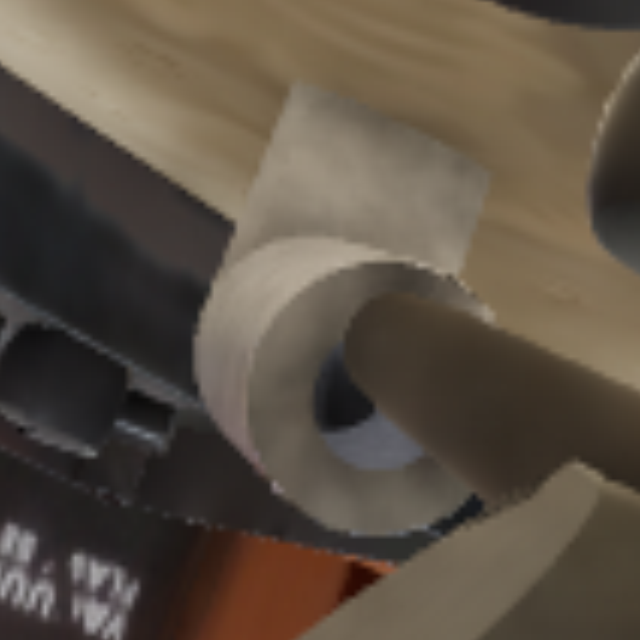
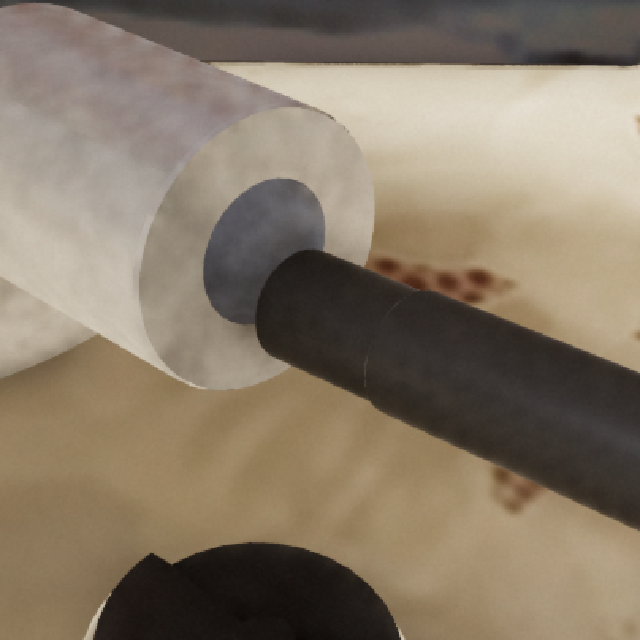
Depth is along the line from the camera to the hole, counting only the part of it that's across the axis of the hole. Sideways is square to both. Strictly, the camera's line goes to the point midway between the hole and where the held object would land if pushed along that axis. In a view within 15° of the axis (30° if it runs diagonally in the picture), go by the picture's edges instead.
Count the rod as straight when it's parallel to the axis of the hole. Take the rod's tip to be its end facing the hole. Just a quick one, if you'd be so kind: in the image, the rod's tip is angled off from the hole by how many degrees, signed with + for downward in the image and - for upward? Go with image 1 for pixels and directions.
-1.7°
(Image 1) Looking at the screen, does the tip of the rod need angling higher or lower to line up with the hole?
Lower
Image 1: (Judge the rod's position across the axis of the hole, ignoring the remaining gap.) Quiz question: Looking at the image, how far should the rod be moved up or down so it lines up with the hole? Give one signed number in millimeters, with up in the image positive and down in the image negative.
-6.0 mm
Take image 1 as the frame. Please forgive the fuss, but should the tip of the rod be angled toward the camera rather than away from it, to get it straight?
Yes
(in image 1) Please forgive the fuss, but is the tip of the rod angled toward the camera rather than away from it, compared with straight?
No
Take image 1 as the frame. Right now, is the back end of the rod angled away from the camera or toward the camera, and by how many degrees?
Toward the camera, 2.6 degrees
